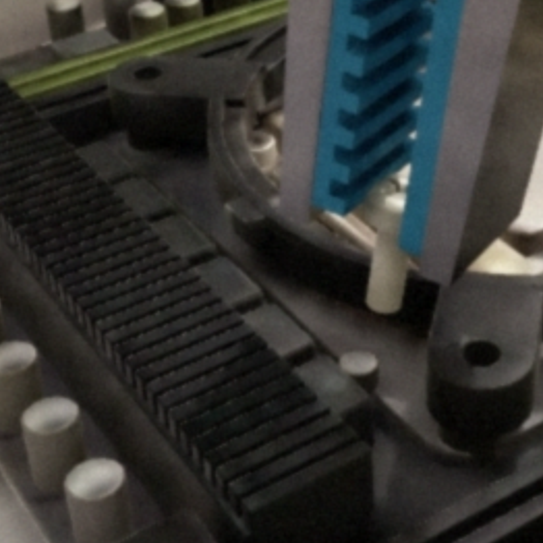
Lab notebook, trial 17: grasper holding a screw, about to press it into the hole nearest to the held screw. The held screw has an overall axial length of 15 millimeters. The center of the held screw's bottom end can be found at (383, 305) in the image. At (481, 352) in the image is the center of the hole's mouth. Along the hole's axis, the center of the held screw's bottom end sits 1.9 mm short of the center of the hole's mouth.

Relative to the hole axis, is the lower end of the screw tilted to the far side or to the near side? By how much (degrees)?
2° to the near side

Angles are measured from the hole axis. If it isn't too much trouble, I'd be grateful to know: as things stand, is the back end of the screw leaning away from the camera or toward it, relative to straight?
Away

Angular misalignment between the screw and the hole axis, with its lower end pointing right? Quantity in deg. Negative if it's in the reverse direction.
-9

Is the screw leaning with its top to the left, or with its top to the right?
Top to the right

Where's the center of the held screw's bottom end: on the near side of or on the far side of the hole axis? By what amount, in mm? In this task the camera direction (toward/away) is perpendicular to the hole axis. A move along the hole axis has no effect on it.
5.6 mm to the far side

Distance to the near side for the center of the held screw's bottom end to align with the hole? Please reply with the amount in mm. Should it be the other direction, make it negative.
+5.6
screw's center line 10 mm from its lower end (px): (395, 230)
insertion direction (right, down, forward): [0.03, 0.82, 0.58]
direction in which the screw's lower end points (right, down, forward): [-0.12, 0.83, 0.55]
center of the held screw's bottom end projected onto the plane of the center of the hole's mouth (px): (383, 318)
